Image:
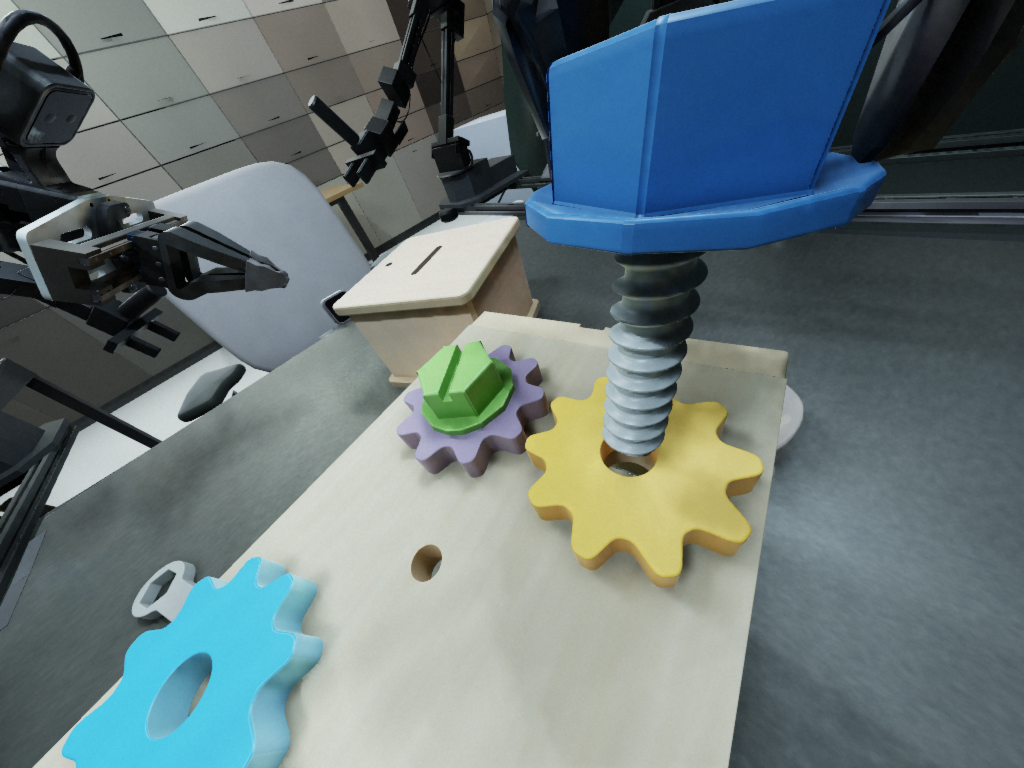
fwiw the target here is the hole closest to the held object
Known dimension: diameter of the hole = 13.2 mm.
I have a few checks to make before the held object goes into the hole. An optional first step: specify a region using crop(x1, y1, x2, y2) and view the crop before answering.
crop(490, 210, 880, 600)
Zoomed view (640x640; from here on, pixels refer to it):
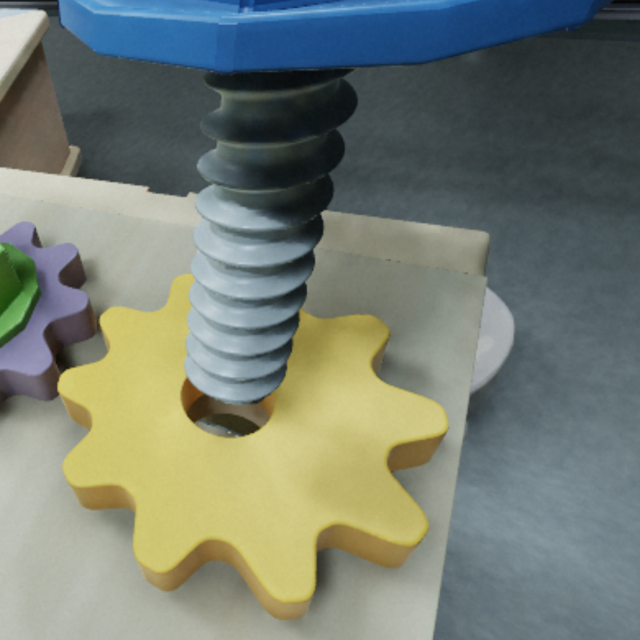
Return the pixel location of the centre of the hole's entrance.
(226, 396)
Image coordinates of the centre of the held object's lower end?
(229, 374)
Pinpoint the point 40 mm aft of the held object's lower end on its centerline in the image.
(280, 44)
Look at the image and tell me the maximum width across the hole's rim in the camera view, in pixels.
95 px
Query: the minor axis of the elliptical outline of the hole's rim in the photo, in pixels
76 px
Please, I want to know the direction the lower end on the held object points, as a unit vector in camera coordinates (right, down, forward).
[0.14, 0.76, 0.64]
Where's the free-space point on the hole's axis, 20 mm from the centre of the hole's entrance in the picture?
(223, 311)
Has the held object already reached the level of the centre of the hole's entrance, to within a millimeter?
No
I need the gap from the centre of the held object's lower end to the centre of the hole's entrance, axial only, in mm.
13 mm
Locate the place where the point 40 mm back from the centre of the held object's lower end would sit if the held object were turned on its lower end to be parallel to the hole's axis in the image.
(220, 75)
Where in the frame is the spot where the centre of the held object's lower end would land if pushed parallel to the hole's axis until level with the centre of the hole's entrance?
(230, 424)
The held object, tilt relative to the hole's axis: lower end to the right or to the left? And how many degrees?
Left, 6.5 degrees
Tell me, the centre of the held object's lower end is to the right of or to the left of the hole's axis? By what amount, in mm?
0 mm
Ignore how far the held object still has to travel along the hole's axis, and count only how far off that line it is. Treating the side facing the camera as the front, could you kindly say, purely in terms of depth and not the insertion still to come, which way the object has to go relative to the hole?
Toward the back
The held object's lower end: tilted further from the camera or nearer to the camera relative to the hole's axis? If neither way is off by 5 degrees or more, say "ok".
Nearer
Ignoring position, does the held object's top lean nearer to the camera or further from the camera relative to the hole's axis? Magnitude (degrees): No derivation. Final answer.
Further, 6.6 degrees
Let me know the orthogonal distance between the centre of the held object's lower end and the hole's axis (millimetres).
5 mm
